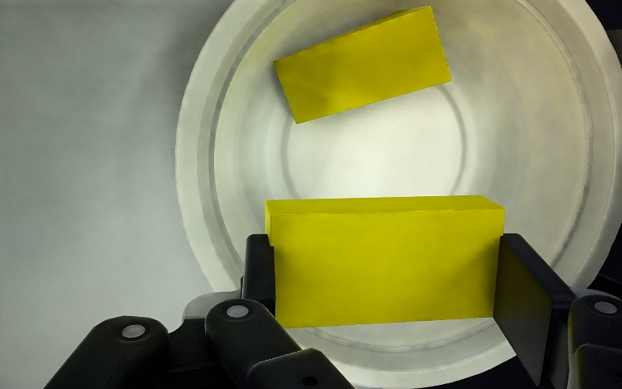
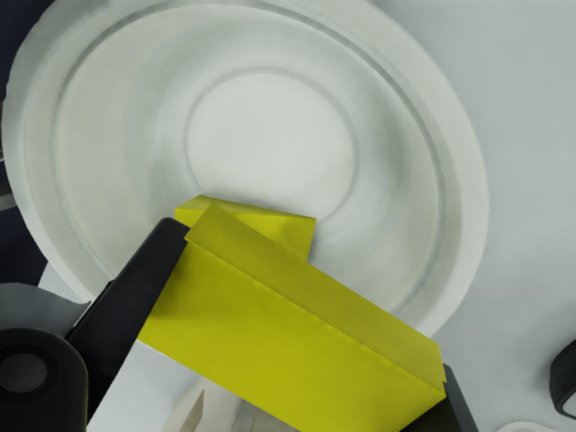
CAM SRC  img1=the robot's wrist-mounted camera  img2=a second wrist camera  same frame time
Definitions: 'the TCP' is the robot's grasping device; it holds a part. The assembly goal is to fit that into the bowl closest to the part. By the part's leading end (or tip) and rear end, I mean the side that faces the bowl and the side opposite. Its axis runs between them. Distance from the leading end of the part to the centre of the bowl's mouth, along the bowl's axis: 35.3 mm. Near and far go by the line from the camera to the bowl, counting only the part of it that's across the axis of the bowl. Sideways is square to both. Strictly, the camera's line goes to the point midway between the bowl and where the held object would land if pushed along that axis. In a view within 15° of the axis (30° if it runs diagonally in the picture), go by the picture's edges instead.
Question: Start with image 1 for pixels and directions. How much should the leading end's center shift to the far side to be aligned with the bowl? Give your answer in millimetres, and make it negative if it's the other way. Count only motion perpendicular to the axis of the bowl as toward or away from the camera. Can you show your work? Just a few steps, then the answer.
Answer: Image 1: leading end at (374, 249), bowl at (415, 165)
Image 2: leading end at (293, 316), bowl at (227, 234)
Let g be the gap along the axis, d the offset away from image 1's camera, and s the offset downward in image 1
s ≈ 27.7 mm
In image 1 it looks -2.7 mm out along the axis: 0.31 g + 0.93 d - 0.2 s = -2.7
In image 2 it looks 9.2 mm out along the axis: 0.65 g - 0.43 d - 0.63 s = 9.2
Solving: g = 35.2 mm, d = -8.7 mm
Final answer: 8.7
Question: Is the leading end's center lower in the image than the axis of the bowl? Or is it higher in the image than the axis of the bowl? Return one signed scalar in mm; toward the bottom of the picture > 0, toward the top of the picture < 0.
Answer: 27.7
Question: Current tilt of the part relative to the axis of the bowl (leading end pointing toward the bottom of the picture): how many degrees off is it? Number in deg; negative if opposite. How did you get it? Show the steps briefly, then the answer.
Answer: Leading end at (374, 249)
10 mm back along its center line: (383, 262)
If it were straight, that would be at (383, 258)
The difference has a component of 2.6 px toward the bottom of the picture
At about 3.89 px/mm, that's 2.6 / 3.89 = 0.7 mm
Its rear end leans asin(0.7 / 10) = 4° that way, so its leading end points toward the top of the picture
Final answer: -4
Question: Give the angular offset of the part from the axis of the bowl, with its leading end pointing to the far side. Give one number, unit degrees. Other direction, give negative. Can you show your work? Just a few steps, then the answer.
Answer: Leading end at (374, 249)
10 mm back along its center line: (383, 262)
If it were straight, that would be at (383, 258)
The difference has a component of 2.5 px to the far side
At about 3.72 px/mm, that's 2.5 / 3.72 = 0.7 mm
Its rear end leans asin(0.7 / 10) = 4° that way, so its leading end points to the near side
Final answer: -4
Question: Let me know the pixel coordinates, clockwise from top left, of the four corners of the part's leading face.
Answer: (264, 199), (482, 194), (474, 295), (265, 306)
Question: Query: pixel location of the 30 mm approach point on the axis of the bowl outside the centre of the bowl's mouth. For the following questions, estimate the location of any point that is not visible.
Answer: (446, 176)
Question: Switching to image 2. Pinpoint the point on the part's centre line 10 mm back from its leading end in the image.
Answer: (286, 348)
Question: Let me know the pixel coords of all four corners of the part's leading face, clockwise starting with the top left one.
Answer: (211, 201), (439, 343), (359, 408), (158, 291)
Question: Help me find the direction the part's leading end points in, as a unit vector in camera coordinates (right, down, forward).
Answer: [0.17, -0.46, 0.87]
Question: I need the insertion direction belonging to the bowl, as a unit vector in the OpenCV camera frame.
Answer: [0.19, -0.53, 0.82]
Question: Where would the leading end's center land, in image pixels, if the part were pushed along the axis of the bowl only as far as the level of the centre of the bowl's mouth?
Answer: (315, 231)
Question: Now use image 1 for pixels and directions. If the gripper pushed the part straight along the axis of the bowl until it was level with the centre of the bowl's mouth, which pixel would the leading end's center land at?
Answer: (349, 224)
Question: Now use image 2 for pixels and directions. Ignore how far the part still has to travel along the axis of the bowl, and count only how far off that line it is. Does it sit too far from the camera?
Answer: No.
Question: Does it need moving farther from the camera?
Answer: Yes.
